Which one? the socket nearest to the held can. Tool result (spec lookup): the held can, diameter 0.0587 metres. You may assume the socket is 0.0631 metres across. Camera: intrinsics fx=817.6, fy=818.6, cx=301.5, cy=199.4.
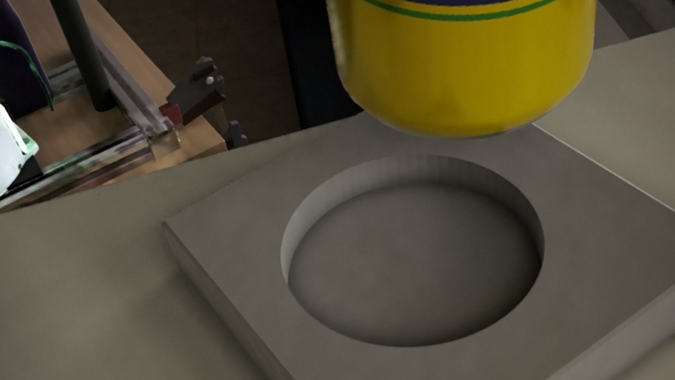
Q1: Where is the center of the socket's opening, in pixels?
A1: (409, 239)

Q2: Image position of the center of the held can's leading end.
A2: (461, 76)

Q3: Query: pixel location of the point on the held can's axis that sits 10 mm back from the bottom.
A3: (460, 40)

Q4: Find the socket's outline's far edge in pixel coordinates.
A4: (407, 154)

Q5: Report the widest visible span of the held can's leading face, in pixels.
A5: 218

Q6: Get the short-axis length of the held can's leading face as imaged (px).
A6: 123

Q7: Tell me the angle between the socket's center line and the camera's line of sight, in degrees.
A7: 43

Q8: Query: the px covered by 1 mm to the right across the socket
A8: 4.2

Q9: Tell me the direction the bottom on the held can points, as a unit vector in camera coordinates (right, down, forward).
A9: [0.16, 0.73, 0.66]

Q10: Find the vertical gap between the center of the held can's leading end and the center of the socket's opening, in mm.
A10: 27

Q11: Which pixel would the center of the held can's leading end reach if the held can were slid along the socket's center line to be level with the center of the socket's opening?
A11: (463, 160)

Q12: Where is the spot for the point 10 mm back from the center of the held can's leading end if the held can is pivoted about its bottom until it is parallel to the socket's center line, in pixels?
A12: (460, 41)

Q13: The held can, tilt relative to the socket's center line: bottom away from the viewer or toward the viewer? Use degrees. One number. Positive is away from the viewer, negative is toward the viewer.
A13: -1

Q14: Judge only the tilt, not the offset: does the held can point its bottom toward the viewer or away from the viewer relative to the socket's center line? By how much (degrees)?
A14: 1 degree toward

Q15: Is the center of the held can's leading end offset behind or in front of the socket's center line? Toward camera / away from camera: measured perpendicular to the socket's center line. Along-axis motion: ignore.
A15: Behind

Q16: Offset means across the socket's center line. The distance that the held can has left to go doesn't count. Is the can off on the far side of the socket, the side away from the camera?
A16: Yes
